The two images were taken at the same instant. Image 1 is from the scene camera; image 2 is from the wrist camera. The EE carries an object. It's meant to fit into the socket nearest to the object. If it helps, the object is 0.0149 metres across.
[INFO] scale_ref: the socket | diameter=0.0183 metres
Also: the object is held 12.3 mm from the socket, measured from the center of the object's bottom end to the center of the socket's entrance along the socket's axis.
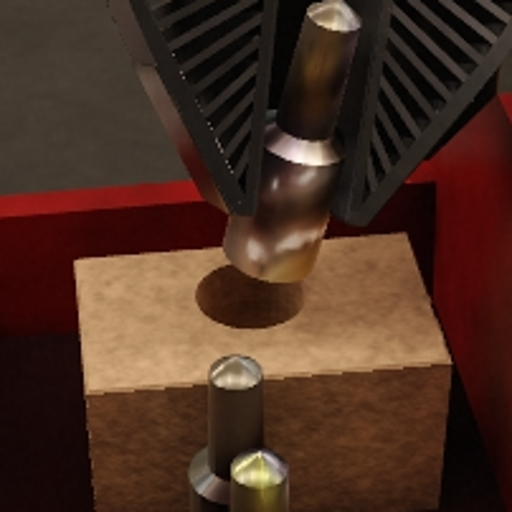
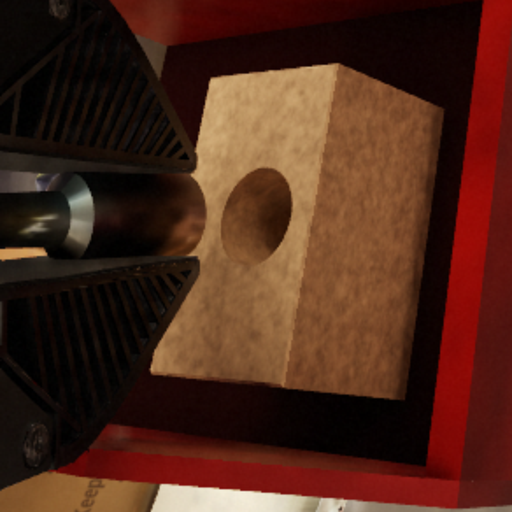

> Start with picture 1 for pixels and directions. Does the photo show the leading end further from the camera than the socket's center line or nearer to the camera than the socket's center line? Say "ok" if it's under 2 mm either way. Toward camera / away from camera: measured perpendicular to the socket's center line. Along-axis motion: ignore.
Nearer

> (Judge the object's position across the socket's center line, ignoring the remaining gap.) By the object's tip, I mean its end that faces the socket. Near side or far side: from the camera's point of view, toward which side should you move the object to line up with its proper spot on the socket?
Far side

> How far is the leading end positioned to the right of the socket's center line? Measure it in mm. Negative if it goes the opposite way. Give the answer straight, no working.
3

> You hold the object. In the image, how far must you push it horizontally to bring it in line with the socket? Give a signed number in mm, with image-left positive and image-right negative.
+3 mm

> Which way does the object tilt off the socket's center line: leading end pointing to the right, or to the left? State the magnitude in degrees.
12.6° left

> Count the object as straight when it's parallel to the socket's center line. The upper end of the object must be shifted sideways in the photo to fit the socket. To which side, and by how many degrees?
Left, 12.6°
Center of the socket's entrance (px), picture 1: (251, 294)
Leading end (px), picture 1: (268, 253)
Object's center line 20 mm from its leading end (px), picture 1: (298, 146)
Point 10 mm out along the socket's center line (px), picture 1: (251, 244)
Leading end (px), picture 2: (178, 215)
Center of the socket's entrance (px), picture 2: (255, 216)
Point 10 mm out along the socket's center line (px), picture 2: (213, 205)
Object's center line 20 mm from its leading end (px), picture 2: (75, 218)
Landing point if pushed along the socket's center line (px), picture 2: (231, 227)
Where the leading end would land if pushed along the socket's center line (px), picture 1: (268, 315)
